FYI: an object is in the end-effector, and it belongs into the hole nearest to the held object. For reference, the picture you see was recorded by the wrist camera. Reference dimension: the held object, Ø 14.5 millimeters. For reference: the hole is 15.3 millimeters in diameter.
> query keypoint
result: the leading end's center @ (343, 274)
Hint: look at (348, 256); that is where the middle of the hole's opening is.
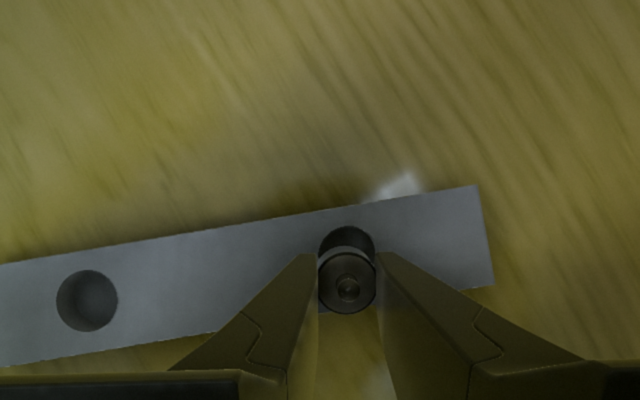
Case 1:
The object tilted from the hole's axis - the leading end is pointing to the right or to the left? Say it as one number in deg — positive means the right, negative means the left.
-2

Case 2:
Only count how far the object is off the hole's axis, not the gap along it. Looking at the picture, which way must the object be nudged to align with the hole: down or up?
Up

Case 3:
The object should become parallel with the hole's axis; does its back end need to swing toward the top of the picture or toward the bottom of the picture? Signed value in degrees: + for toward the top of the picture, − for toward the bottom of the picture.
8

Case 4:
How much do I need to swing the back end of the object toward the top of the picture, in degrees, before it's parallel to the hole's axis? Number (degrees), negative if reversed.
8
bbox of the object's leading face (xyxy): [314, 245, 373, 303]
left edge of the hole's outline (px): (318, 256)
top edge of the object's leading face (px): (344, 245)
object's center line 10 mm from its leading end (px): (347, 285)
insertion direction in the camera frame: [0.00, 0.04, 1.00]
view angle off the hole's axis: 6°

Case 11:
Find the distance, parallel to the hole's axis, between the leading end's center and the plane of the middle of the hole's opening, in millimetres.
Can't tell exactly when looking along the axis: roughly 0 to 6 mm. A look from the side would settle it.
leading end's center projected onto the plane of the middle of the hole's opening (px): (343, 273)
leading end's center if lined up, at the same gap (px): (349, 257)
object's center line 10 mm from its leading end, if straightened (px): (346, 279)
